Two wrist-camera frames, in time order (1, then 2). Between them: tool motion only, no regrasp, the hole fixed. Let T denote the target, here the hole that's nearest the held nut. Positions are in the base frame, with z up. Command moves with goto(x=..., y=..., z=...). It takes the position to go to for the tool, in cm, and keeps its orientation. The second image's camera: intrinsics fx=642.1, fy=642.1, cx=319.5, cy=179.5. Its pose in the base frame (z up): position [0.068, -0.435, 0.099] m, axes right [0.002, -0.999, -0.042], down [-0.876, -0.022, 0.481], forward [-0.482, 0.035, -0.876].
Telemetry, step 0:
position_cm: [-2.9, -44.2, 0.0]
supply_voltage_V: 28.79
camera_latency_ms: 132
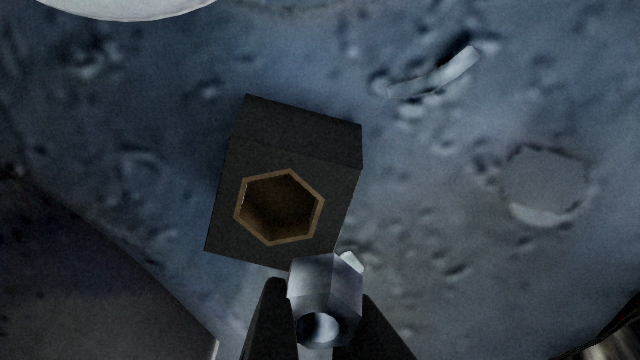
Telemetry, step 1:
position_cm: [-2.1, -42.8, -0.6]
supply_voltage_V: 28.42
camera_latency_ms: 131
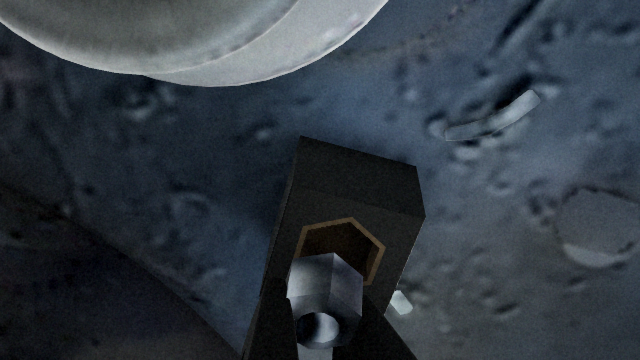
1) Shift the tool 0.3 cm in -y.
goto(x=-2.1, y=-43.1, z=-0.6)
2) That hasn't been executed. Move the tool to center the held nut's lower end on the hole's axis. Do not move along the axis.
goto(x=-2.1, y=-43.1, z=-0.6)
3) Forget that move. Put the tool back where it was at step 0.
goto(x=-2.9, y=-44.2, z=0.0)
